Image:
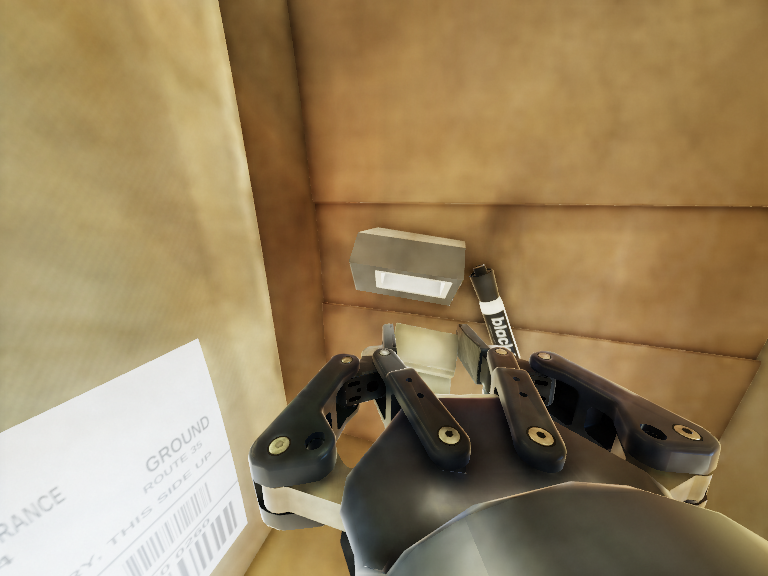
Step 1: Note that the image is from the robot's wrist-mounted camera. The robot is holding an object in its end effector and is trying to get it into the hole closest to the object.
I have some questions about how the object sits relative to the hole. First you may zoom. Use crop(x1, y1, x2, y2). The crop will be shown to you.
crop(290, 240, 480, 430)
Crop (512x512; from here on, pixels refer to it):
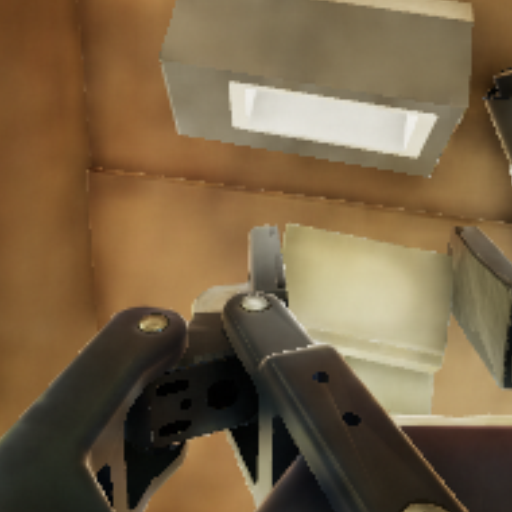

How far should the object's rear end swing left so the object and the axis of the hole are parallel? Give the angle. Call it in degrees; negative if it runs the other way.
-1

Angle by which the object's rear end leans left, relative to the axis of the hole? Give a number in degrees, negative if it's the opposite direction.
1

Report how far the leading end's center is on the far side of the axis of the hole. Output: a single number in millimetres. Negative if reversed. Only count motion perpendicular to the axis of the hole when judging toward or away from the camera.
13.9

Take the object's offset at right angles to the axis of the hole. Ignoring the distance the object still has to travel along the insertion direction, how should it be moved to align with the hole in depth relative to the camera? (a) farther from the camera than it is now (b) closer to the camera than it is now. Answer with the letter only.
b
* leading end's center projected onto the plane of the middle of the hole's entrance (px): [378, 152]

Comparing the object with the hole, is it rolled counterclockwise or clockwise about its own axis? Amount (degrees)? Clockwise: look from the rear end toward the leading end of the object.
0 degrees
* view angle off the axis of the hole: 61 degrees
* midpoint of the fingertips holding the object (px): [360, 257]
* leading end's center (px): [366, 249]
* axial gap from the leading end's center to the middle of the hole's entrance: 28.7 mm

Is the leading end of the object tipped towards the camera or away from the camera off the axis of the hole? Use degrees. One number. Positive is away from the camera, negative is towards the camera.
1

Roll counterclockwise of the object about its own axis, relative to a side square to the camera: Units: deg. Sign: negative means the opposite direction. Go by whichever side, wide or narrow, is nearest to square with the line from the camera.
-5
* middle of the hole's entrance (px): [327, 121]
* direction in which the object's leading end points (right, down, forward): [0.21, -0.86, 0.46]
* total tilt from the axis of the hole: 1 degree
